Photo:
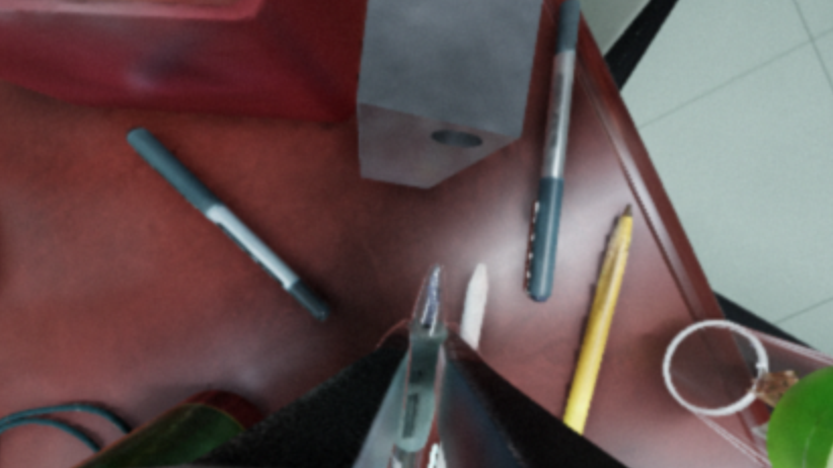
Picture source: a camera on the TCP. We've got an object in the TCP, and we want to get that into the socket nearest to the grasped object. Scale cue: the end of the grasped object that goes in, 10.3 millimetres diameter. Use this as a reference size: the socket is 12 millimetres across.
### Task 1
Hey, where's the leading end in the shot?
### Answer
[437, 264]

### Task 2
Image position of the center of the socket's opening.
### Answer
[456, 139]

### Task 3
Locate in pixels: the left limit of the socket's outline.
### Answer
[430, 135]

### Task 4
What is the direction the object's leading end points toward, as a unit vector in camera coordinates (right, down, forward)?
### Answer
[0.14, -0.93, -0.35]

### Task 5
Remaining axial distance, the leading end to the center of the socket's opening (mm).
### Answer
29 mm

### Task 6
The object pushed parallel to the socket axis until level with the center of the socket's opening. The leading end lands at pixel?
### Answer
[455, 139]

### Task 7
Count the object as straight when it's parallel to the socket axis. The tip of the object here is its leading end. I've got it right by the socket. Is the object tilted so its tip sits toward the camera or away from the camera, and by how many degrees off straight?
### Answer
Tip toward the camera, 16°

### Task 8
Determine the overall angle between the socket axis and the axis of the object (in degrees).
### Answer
16
